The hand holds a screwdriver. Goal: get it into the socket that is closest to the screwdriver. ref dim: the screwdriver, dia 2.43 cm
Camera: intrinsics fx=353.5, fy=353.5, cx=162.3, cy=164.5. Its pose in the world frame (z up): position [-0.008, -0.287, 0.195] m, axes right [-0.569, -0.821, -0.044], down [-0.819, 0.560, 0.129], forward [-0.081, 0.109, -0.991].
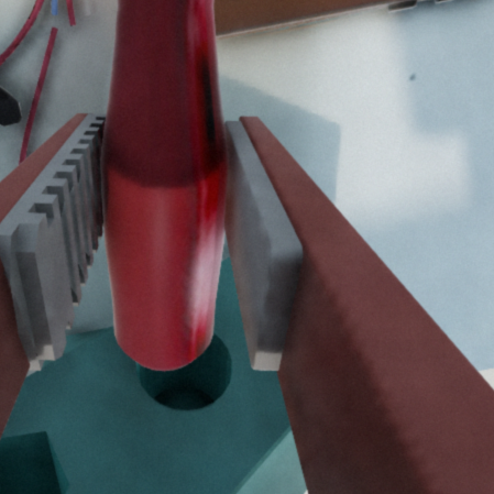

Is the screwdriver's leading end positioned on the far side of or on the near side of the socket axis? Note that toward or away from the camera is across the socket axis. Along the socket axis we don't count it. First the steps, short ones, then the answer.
Leading end at x=163, y=339, socket at x=183, y=361
Gap along the axis ≈ 14.1 mm
Pushed straight in, it lands at x=164, y=380
Its miss has a component of 19.6 px to the near side
Scale that way ≈ 3.62 px/mm
Offset = 19.6 / 3.62 = 5.4 mm
Final answer: Near side

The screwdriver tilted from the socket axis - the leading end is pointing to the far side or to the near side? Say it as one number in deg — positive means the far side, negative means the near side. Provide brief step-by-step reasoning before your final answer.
If it were straight, the screwdriver would be seen about 40° from end-on
It's seen about 44° from end-on
Its rear end leans 44 - 40 = 4° to the far side, so its leading end points to the near side
Final answer: -4

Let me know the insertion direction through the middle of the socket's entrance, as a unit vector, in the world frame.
[-0.80, 0.54, -0.27]

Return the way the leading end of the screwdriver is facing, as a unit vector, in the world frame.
[-0.80, 0.57, -0.21]

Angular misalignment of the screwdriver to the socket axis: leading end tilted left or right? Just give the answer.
Left

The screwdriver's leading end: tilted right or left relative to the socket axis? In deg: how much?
Left, 2 degrees
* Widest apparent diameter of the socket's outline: 97 px
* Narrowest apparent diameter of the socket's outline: 87 px
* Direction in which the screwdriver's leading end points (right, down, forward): [0.00, 0.94, 0.33]
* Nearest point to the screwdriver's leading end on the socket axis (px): x=183, y=321
